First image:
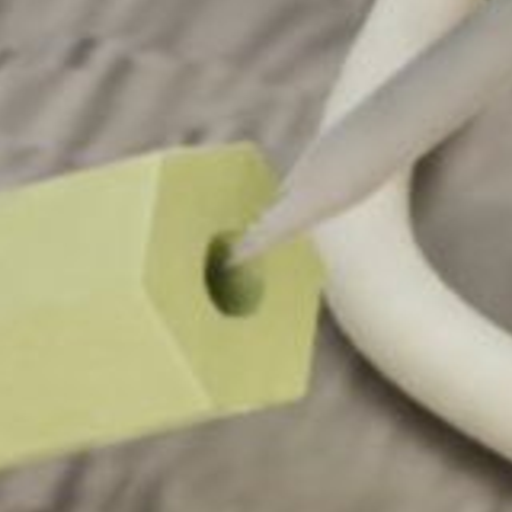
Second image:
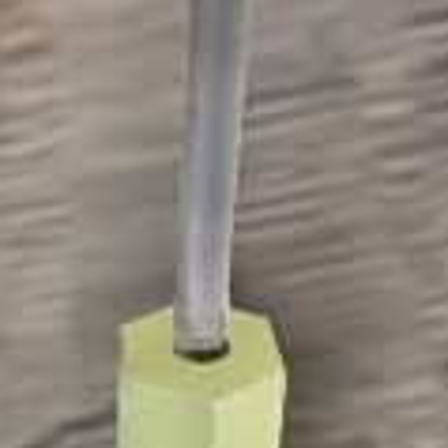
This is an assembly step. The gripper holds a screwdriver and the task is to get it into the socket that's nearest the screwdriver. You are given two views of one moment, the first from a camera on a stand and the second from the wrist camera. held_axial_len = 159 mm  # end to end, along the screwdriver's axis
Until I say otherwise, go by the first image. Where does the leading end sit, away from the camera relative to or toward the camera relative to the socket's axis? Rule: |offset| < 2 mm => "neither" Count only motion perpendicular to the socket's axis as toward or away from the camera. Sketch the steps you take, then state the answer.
The first image: leading end at [240, 249], socket at [234, 274]
The second image: leading end at [199, 347], socket at [201, 347]
Let g be the gap along the axis, d the offset away from the first image's camera, and s the offset downward in the first image
s ≈ -1.6 mm
In the first image it looks 0.9 mm out along the axis: 0.79 g + 0.62 d = 0.9
In the second image it looks -0.3 mm across the axis (right is positive): -0.97 d + 0.26 s = -0.3
Solving: g = 1.2 mm, d = -0.1 mm
So: neither
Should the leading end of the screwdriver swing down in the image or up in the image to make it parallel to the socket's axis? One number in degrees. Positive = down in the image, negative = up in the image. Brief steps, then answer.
Leading end at [240, 249]
20 mm back along its center line: [406, 115]
If it were straight, that would be at [456, 194]
The difference has a component of 88.9 px up in the image
At about 14.17 px/mm, that's 88.9 / 14.17 = 6.3 mm
Its back end leans asin(6.3 / 20) = 18° that way, so its leading end points down in the image
So: -18
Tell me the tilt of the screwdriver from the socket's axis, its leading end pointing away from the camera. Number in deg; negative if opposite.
6
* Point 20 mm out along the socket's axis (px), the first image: [449, 219]
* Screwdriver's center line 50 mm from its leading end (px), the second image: [219, 42]
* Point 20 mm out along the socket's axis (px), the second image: [208, 207]
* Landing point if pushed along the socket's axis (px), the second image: [198, 355]
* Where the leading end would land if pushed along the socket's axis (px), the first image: [227, 252]
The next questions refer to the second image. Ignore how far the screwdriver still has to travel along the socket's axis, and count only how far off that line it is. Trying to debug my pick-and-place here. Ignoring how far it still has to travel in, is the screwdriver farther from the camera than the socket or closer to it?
Closer
